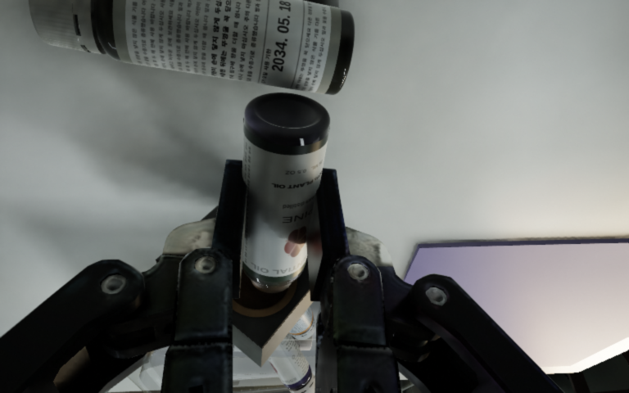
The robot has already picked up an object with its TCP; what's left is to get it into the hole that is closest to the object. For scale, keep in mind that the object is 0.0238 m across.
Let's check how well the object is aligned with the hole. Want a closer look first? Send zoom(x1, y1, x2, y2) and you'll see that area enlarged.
zoom(140, 70, 410, 340)
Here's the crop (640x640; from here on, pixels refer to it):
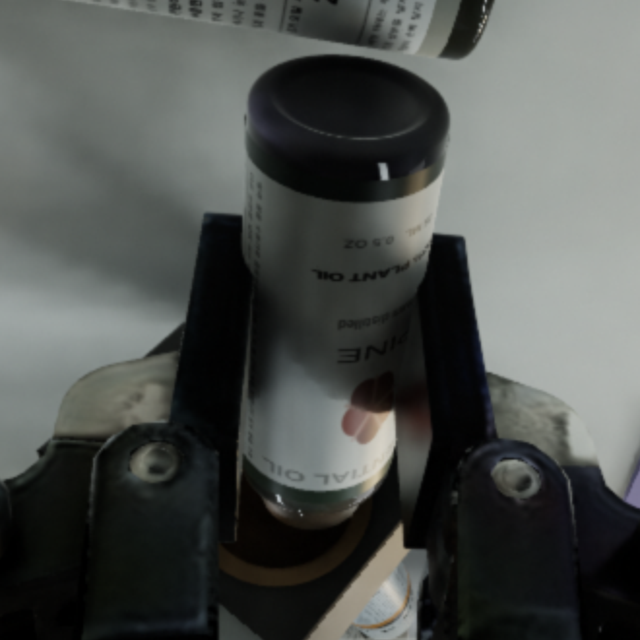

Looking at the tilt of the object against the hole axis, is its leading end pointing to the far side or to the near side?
Near side

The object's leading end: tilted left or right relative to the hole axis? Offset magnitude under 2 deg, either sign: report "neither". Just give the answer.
neither

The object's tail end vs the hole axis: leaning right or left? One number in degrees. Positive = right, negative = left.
1

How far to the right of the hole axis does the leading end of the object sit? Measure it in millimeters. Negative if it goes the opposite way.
5.0

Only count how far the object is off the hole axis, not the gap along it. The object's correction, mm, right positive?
-5.0 mm
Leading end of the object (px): (311, 488)
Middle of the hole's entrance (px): (279, 495)
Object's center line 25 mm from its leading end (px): (323, 377)
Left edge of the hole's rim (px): (203, 492)
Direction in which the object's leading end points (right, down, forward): [-0.13, 0.76, 0.63]
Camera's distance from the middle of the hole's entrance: 16.2 cm
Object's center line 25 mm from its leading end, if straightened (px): (318, 412)
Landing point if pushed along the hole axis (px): (310, 497)
